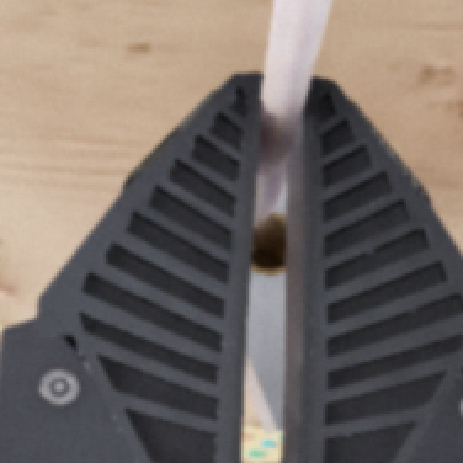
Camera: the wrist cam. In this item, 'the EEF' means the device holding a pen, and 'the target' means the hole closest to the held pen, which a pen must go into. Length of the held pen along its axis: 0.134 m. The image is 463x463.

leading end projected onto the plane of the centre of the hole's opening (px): [255, 226]
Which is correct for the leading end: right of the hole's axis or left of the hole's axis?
left
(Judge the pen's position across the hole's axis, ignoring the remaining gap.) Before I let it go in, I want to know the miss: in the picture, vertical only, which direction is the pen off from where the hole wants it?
Up
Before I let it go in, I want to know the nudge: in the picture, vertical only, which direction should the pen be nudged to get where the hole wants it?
Down
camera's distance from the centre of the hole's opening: 20.0 cm
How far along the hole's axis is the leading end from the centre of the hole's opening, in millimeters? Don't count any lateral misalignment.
Can't tell exactly from nearly end-on: probably 1 to 22 mm. A side view would help.
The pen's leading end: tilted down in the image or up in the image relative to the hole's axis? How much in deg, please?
0 degrees
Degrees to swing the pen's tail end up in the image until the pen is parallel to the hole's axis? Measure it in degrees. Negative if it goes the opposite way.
0
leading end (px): [256, 222]
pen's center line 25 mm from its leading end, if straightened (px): [263, 190]
